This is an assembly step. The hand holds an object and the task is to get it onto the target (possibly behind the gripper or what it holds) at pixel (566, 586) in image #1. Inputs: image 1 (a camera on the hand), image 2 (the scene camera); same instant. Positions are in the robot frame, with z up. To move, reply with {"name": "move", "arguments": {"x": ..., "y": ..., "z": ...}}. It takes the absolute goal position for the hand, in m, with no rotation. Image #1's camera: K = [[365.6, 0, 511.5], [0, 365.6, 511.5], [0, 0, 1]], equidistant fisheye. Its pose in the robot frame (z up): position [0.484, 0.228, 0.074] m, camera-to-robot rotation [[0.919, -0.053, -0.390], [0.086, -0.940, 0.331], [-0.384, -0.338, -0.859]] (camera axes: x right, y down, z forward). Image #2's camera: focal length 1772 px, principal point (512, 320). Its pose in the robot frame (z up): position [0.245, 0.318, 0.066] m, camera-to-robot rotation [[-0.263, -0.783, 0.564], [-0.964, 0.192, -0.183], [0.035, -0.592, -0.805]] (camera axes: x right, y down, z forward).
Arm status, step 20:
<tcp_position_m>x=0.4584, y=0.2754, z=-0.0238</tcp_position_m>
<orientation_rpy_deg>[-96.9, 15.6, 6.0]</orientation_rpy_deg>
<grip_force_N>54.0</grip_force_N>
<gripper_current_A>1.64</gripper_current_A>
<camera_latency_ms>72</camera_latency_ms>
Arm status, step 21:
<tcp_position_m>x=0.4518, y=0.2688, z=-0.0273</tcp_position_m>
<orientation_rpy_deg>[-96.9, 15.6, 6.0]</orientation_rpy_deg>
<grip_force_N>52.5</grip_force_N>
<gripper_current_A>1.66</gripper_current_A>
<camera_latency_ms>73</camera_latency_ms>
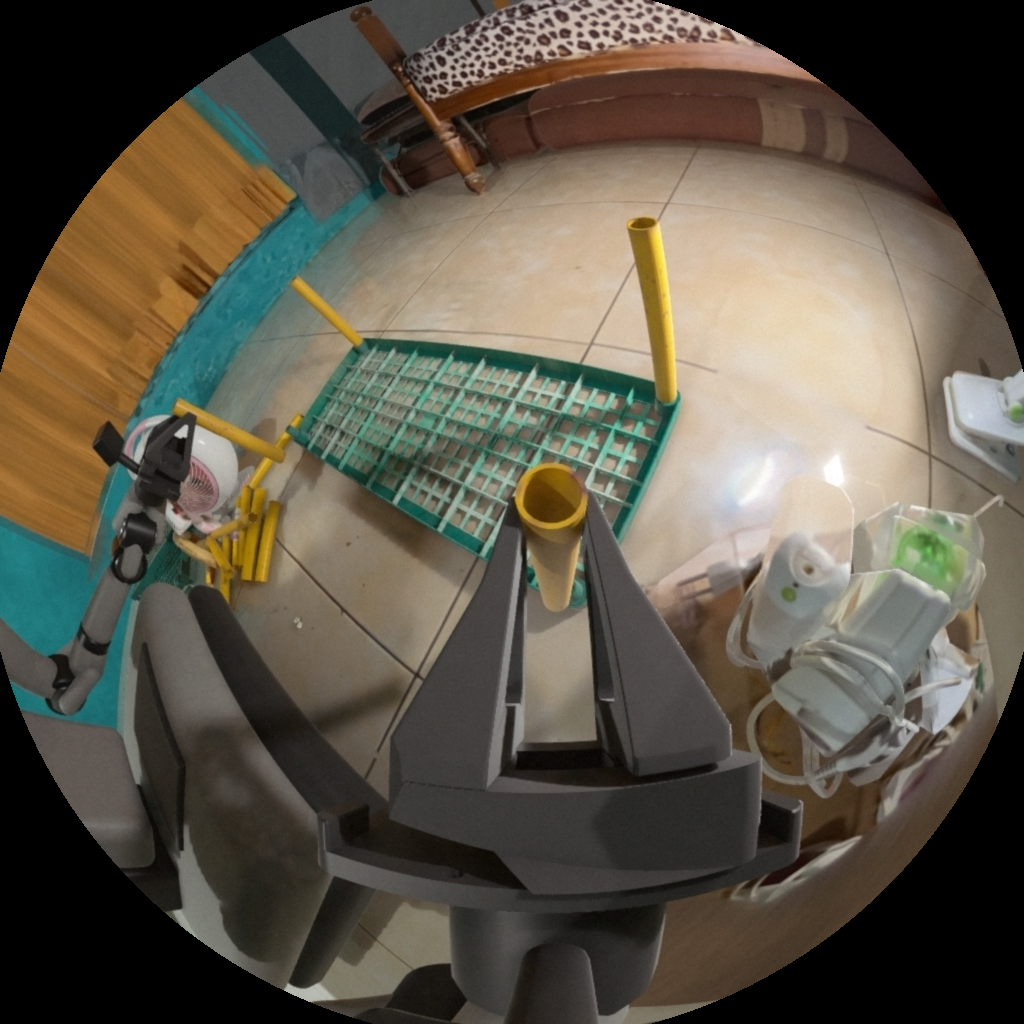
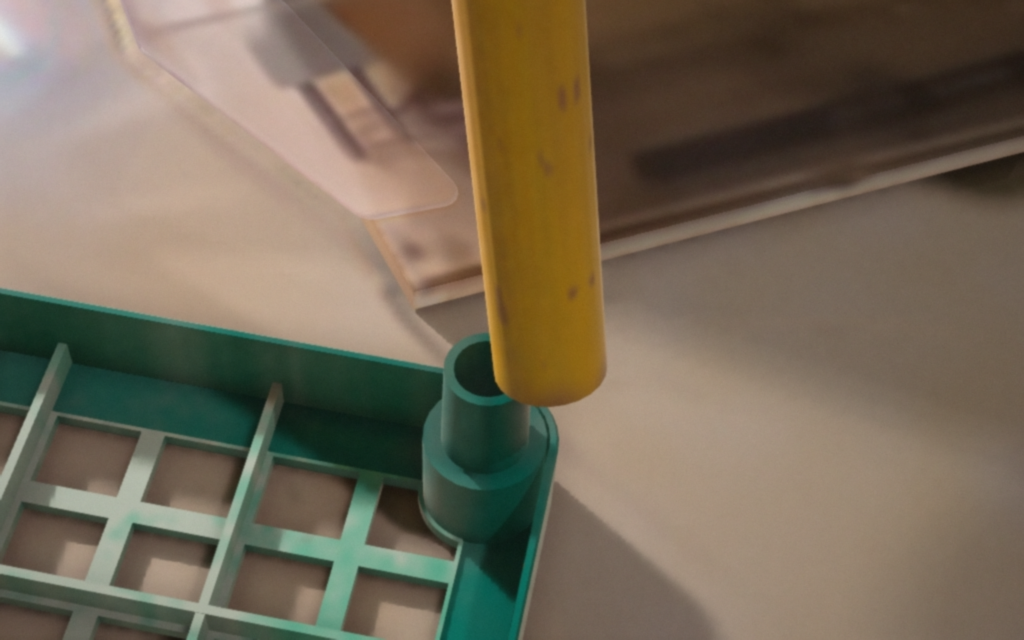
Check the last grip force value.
52.5 N
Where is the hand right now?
x=0.4518, y=0.2688, z=-0.0273
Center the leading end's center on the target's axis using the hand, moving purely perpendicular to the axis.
{"name": "move", "arguments": {"x": 0.4575, "y": 0.2784, "z": -0.0273}}
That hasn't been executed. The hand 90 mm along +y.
{"name": "move", "arguments": {"x": 0.4518, "y": 0.3588, "z": -0.0273}}
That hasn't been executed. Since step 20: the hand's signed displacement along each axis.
x=-0.0066, y=-0.0066, z=-0.0035
